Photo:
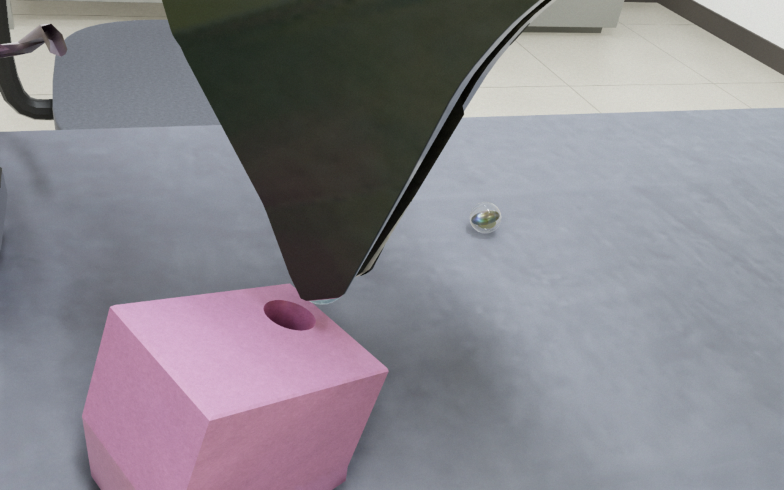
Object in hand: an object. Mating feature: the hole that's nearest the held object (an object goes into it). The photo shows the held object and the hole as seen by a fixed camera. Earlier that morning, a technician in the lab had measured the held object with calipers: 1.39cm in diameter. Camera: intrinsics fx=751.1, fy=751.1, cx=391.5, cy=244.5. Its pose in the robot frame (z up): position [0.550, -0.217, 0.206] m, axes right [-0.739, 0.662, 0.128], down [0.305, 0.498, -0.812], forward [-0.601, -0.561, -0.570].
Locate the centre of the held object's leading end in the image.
(317, 301)

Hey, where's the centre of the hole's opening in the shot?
(289, 314)

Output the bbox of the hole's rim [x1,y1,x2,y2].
[263, 300, 315, 330]

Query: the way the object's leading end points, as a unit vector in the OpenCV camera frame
[-0.20, 0.93, 0.32]

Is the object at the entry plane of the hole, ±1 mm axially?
no

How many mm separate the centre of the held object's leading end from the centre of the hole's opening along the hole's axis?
4.4 mm

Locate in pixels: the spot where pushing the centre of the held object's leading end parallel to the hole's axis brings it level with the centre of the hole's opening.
(312, 315)

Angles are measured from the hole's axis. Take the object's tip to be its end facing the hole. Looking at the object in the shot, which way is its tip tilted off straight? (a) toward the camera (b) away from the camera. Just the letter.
a

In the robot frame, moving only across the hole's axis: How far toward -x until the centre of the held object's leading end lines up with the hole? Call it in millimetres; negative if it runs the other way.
-6.6

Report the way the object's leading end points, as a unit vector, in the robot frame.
[0.24, 0.15, -0.96]

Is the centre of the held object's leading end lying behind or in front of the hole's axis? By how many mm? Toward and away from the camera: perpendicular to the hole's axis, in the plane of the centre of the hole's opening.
behind, 4.1 mm

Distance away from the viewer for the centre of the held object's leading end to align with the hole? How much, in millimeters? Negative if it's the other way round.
-4.1

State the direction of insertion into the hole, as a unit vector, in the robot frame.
[0.31, 0.00, -0.95]

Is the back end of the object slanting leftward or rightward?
It slants leftward.

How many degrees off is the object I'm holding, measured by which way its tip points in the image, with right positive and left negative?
8.7°

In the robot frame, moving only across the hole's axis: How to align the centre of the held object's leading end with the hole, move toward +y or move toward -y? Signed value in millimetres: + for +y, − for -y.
-1.6
